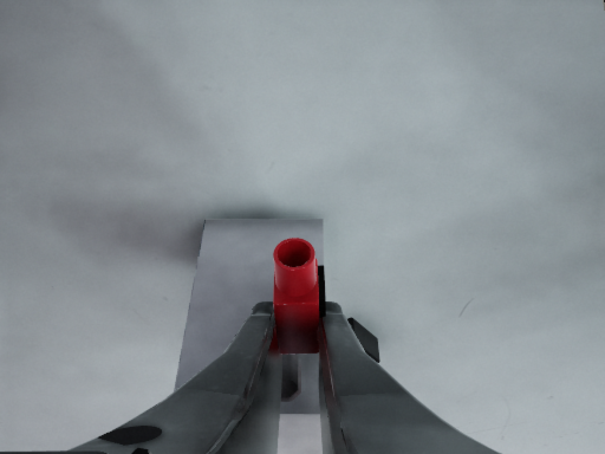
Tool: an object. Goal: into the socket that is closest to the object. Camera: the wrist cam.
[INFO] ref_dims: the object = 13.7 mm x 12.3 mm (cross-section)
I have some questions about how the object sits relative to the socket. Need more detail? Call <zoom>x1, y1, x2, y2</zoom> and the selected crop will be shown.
<zoom>180, 234, 400, 454</zoom>
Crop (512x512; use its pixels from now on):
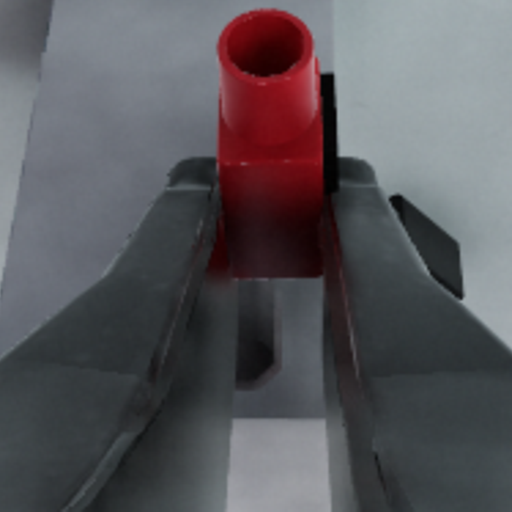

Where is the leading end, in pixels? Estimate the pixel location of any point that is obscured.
(283, 225)

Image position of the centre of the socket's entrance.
(220, 324)

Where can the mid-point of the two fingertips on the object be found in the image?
(282, 138)

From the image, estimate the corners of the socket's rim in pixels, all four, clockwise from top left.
(170, 269), (275, 270), (273, 381), (161, 381)

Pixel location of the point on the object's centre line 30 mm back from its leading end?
(274, 64)

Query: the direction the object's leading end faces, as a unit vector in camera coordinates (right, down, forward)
[0.03, 0.66, 0.75]

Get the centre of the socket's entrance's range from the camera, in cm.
16.1 cm

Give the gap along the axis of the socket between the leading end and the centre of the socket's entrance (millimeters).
19.9 mm

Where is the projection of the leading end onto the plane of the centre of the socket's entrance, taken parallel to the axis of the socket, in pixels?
(285, 307)

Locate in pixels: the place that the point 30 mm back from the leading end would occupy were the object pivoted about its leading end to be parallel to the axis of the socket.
(279, 61)

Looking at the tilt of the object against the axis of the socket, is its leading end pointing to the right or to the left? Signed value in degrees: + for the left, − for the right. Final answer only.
-1

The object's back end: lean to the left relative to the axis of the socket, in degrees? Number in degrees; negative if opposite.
1

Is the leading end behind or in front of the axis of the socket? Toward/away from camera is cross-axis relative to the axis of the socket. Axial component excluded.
behind

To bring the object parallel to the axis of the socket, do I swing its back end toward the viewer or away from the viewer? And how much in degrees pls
away, 1°
